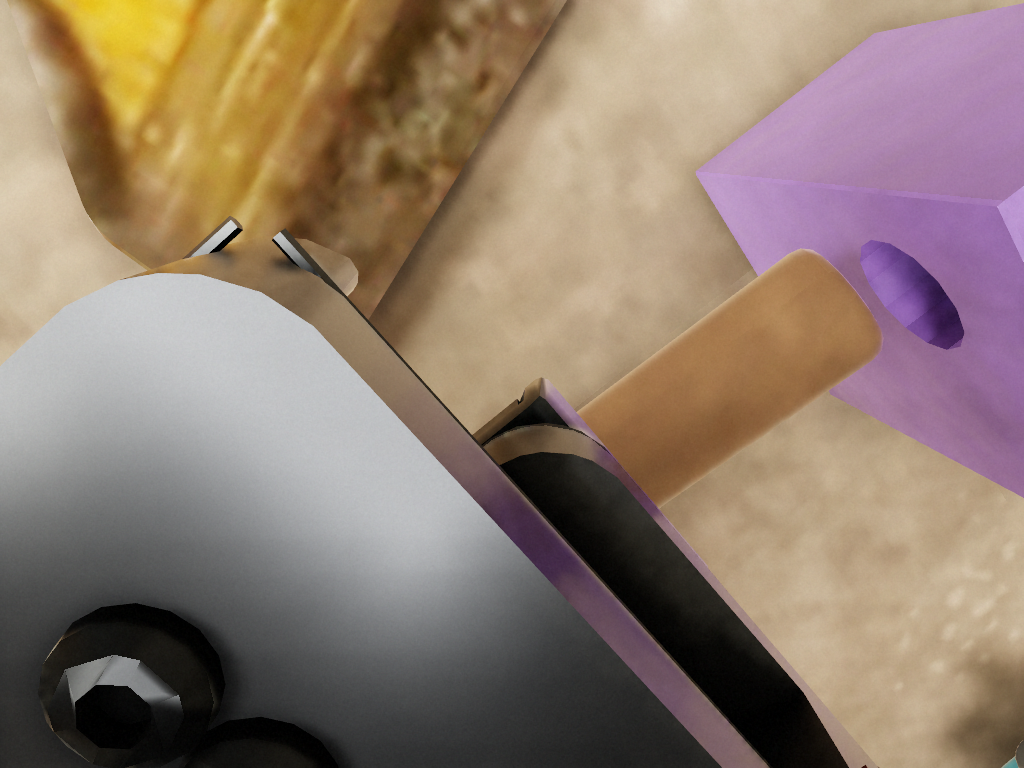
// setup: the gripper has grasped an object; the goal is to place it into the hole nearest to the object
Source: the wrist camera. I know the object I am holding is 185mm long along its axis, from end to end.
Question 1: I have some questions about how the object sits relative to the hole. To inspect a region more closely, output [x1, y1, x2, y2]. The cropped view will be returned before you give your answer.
[474, 20, 1024, 570]
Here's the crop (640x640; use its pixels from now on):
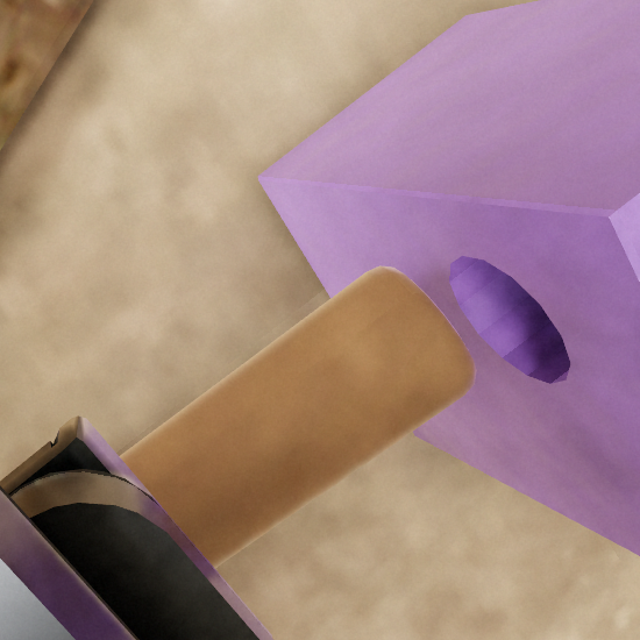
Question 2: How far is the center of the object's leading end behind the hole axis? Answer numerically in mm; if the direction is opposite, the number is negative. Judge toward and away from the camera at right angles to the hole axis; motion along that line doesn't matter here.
-6.4
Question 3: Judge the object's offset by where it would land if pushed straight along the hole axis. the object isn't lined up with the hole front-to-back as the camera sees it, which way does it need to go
back, away from the camera
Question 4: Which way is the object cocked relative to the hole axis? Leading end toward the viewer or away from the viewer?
Toward
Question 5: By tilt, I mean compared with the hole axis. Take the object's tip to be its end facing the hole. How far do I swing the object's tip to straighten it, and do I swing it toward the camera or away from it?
11°, away from the camera
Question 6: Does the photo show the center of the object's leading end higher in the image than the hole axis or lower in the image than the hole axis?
Higher
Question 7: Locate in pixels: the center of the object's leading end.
x=436, y=317
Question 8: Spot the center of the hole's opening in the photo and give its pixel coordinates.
x=506, y=320
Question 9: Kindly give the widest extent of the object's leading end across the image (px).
149
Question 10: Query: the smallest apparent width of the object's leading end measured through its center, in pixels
24
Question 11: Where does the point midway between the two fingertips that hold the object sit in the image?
x=6, y=603
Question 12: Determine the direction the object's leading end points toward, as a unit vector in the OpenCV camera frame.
[0.78, -0.59, -0.22]
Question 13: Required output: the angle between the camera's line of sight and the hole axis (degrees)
68
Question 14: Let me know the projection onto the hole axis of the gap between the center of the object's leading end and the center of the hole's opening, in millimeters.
8.6
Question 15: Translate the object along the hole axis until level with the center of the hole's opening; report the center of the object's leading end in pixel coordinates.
x=494, y=273
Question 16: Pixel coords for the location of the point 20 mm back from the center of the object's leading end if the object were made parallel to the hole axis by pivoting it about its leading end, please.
x=303, y=419
